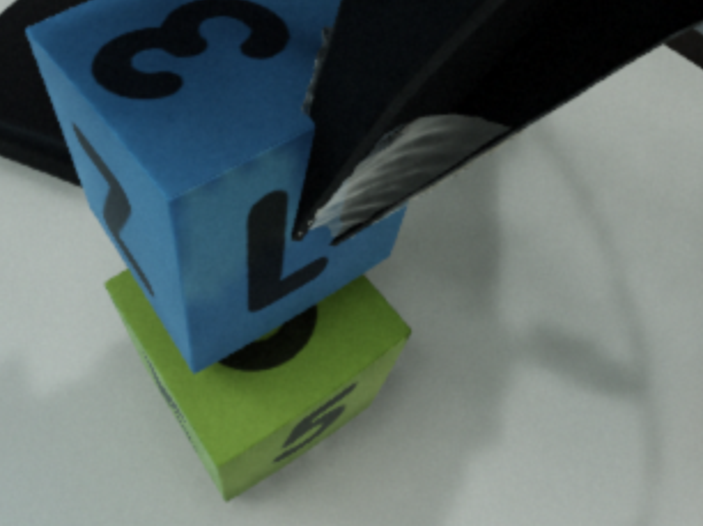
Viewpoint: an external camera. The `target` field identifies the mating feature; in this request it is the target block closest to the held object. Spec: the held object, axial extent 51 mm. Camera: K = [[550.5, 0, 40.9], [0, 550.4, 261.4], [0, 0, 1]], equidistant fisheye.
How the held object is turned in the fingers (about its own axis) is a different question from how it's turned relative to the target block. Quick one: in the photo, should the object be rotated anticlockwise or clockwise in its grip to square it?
It should be rotated clockwise in its grip.
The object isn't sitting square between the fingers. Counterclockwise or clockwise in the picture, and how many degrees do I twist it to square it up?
Clockwise, 9°
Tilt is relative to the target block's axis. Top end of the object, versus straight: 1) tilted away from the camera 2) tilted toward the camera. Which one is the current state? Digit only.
1
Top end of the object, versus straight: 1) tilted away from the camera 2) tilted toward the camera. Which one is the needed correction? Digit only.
2
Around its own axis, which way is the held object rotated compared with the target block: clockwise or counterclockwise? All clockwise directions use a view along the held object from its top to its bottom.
Clockwise
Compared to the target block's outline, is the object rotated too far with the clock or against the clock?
with
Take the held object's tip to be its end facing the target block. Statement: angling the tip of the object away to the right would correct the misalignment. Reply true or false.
true
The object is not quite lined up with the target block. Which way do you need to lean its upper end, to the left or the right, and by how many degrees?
To the left, 3°
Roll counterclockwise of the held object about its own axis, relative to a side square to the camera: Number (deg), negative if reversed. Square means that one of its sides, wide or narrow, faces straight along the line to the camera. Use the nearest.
+33
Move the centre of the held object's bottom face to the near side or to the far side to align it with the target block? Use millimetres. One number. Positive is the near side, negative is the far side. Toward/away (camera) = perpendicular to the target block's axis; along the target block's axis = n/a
+16
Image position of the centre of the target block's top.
[253, 305]
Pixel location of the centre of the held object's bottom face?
[235, 229]
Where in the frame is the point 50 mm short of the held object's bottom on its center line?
[224, 32]
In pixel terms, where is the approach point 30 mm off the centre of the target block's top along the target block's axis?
[250, 221]
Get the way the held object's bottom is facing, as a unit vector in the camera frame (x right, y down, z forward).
[0.29, 0.56, 0.78]
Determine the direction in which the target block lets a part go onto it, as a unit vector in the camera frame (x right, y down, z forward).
[0.34, 0.53, 0.78]
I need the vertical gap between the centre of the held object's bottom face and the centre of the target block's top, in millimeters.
6 mm
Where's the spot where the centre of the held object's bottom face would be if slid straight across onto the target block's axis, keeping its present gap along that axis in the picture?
[253, 291]
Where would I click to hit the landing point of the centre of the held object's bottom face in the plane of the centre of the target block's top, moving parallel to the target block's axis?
[236, 245]
